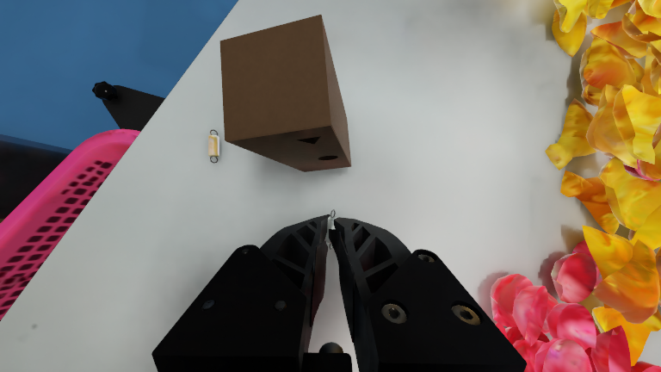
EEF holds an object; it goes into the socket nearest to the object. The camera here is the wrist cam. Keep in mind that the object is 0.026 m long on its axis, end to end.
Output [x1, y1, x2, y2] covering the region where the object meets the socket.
[260, 130, 410, 280]
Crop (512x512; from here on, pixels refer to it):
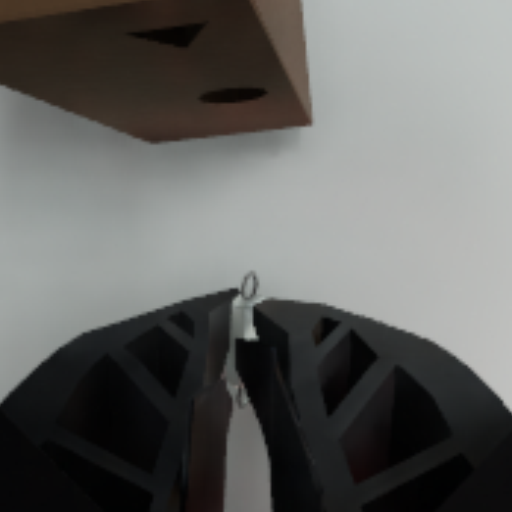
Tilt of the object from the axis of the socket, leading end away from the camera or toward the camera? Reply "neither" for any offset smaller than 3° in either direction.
Toward
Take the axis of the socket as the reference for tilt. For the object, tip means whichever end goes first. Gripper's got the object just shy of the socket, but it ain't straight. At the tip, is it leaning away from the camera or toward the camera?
Toward
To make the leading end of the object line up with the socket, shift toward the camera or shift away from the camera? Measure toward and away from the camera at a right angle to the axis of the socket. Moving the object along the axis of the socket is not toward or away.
Toward
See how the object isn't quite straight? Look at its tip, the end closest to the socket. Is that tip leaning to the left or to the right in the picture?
Right
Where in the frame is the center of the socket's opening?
(232, 95)
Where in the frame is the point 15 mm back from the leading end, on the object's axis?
(246, 349)
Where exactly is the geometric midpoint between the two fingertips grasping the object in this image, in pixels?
(246, 336)
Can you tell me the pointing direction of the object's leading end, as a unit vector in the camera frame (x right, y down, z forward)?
[0.04, -0.99, -0.16]
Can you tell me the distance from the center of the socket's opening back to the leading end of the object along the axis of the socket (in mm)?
30.2
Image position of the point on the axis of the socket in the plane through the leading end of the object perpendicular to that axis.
(248, 272)
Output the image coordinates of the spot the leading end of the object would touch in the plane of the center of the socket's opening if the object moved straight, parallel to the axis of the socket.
(235, 104)
